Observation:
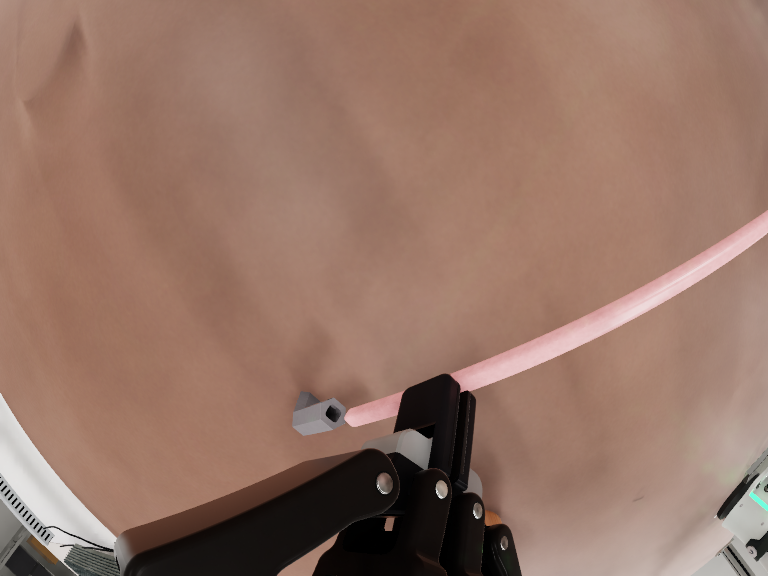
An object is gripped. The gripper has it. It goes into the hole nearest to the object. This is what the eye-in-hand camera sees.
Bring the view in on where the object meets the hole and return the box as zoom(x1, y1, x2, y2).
zoom(280, 380, 380, 480)
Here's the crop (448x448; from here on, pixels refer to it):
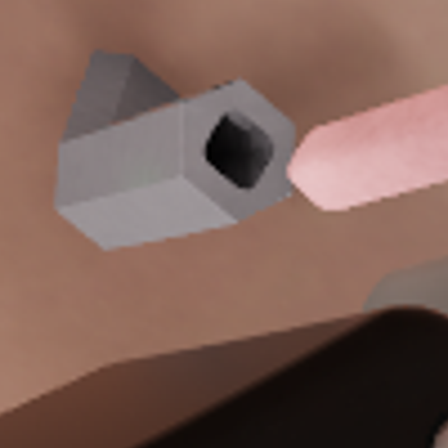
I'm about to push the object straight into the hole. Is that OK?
Not yet. Tilt the object's rear end 6 deg toward the viewer, pivoting on its leading end. Twist it 3 deg anticlockwise, as seen from its rear end. Move the object 5 mm toward the top of the picture and 5 mm away from the viewer. Then push it straight in.
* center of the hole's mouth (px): (239, 149)
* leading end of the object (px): (311, 172)
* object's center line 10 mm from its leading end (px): (375, 154)
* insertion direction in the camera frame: [-0.64, 0.44, 0.63]
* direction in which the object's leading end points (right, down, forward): [-0.70, 0.45, 0.55]
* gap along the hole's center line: 19 mm
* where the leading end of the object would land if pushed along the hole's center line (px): (219, 196)
